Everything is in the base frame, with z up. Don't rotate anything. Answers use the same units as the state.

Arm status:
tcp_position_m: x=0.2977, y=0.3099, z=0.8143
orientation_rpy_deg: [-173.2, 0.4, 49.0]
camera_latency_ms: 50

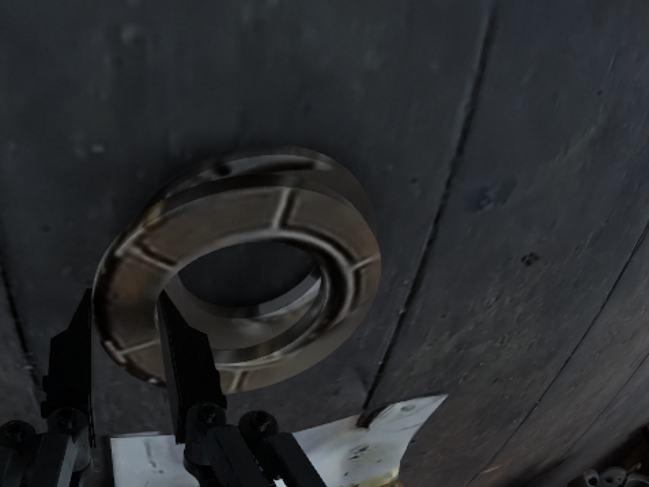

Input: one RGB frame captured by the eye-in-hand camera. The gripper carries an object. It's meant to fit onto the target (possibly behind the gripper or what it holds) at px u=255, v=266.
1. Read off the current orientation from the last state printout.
[-173.2, 0.4, 49.0]
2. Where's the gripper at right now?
x=0.2977, y=0.3099, z=0.8143
